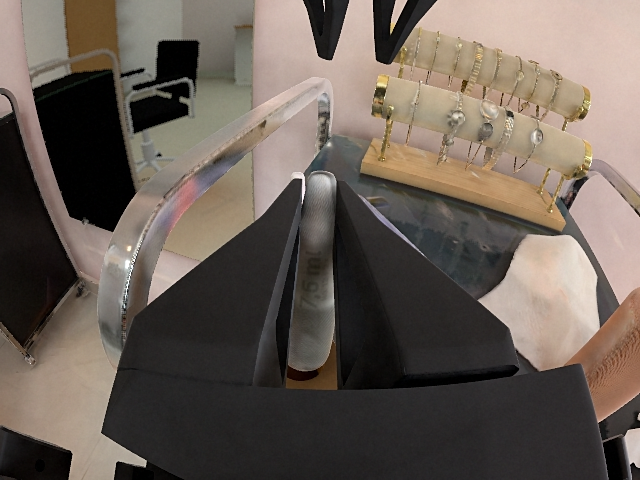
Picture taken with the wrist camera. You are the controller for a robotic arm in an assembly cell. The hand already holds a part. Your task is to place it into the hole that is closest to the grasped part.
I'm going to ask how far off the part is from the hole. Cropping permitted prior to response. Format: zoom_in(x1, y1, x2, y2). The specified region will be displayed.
zoom_in(170, 230, 390, 450)
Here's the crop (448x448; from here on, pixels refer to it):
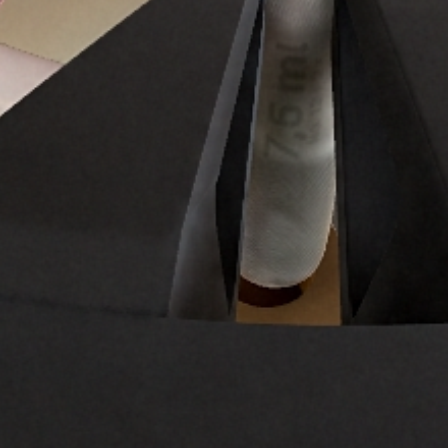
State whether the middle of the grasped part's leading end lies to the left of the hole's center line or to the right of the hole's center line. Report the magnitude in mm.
2.0 mm right
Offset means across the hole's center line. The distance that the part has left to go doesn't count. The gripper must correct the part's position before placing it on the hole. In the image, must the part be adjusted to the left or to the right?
To the left
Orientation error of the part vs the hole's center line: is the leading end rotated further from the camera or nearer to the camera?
nearer
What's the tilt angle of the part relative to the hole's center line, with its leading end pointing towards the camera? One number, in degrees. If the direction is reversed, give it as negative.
7.8
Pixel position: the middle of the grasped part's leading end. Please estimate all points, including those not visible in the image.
(274, 254)
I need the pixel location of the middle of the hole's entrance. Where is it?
(265, 262)
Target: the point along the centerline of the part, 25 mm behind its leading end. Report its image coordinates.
(280, 180)
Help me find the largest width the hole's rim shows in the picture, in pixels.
102
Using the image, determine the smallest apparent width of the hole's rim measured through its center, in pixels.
86
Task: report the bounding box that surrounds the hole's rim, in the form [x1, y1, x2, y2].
[214, 220, 316, 307]
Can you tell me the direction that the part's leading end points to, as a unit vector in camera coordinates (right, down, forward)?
[-0.09, 0.85, 0.53]
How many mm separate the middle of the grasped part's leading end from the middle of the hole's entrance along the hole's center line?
5.0 mm
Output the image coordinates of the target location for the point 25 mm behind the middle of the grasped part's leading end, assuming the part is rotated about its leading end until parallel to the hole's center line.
(280, 193)
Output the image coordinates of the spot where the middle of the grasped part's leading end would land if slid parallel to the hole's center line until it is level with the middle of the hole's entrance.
(273, 265)
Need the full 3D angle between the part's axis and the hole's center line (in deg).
7.8
